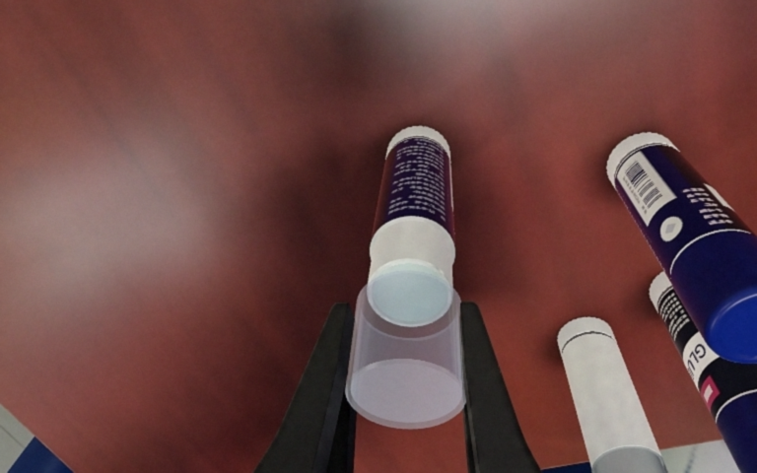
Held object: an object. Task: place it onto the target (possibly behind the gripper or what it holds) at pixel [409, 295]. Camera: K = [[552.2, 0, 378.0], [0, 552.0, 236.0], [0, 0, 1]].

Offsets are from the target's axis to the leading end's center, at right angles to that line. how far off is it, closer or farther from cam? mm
closer, 5 mm
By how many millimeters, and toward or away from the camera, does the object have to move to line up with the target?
5 mm away from the camera.
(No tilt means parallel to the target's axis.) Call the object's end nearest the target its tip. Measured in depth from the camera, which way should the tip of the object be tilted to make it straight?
Away from the camera
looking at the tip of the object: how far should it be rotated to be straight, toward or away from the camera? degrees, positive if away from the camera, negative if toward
+9°
